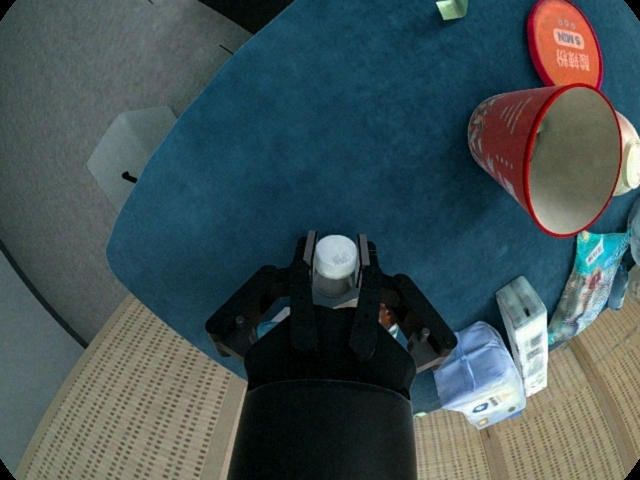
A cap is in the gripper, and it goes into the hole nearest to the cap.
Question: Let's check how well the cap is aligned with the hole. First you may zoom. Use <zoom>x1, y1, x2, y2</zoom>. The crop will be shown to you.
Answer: <zoom>280, 210, 380, 310</zoom>
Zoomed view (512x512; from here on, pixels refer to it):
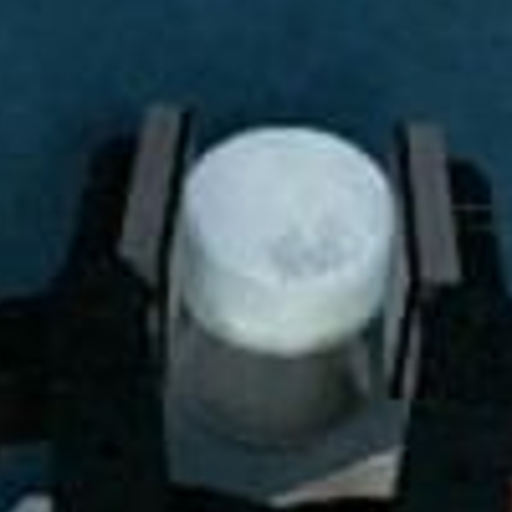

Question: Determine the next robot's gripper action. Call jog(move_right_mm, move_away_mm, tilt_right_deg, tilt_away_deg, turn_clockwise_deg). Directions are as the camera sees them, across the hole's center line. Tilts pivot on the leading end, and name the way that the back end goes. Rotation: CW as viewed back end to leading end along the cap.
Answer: jog(-0.1, 0.2, 1, 3, 0)
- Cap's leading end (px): (282, 273)
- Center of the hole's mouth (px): (272, 364)
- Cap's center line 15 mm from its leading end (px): (288, 205)
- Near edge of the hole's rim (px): (264, 444)
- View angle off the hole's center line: 39 degrees
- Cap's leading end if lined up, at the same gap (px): (282, 272)
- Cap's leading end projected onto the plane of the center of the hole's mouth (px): (272, 365)
